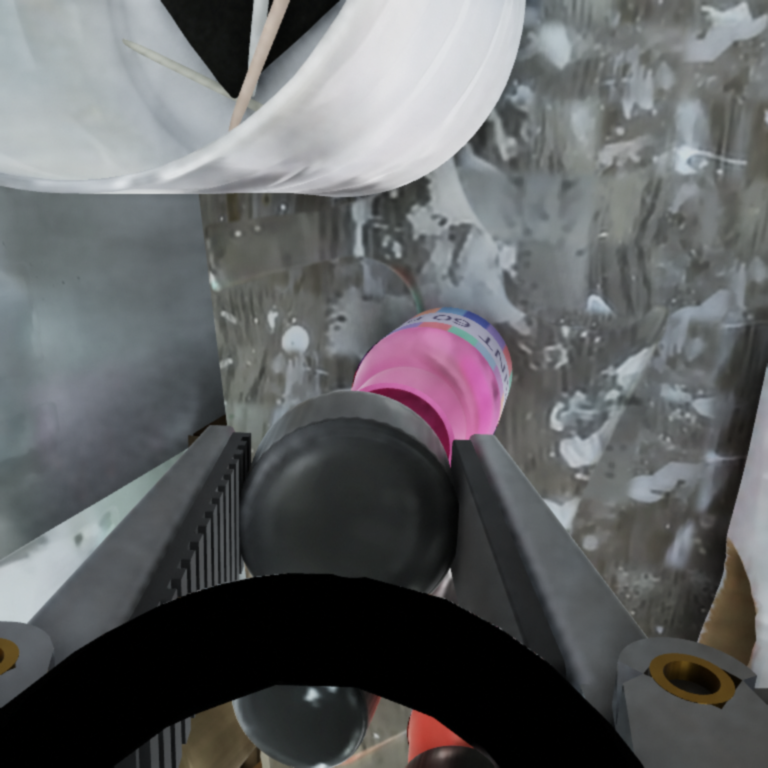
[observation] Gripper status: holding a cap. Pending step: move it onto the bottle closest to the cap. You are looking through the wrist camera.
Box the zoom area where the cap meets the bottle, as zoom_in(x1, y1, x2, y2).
zoom_in(200, 260, 580, 640)
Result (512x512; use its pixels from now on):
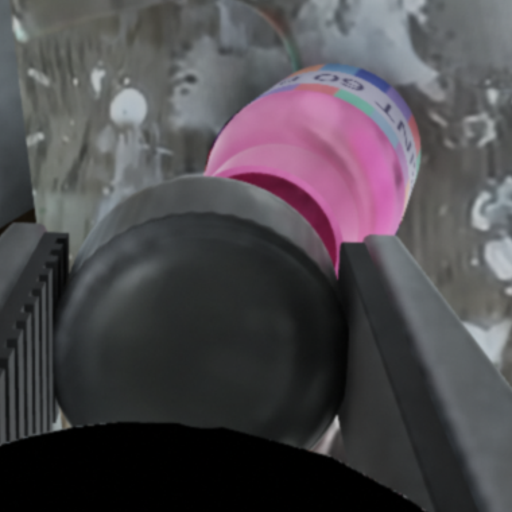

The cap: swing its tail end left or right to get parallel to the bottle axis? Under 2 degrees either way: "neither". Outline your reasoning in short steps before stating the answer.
Leading end at [203, 306]
10 mm back along its center line: [201, 337]
If it were straight, that would be at [180, 335]
The difference has a component of 20.4 px right
At about 7.93 px/mm, that's 20.4 / 7.93 = 2.6 mm
Its tail end leans asin(2.6 / 10) = 15° that way, so its leading end points left
So: left

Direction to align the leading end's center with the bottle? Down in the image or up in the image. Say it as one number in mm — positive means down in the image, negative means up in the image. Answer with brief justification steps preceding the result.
Leading end at [203, 306], bottle at [258, 249]
Gap along the axis ≈ 31.6 mm
Pushed straight on, it lands at [259, 236]
Its miss has a component of 13.5 px up in the image
Scale that way ≈ 5.93 px/mm
Offset = 13.5 / 5.93 = 2.3 mm
So: 2.3

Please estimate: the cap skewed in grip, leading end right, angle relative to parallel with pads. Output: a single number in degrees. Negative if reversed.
0

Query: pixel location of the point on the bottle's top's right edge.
[345, 256]

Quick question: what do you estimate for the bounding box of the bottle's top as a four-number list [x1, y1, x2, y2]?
[174, 164, 345, 332]

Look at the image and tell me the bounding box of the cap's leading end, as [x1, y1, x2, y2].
[68, 175, 339, 428]

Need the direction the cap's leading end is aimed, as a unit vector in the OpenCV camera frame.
[-0.02, -0.24, 0.97]

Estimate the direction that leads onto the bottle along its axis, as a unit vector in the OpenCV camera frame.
[0.24, -0.23, 0.94]
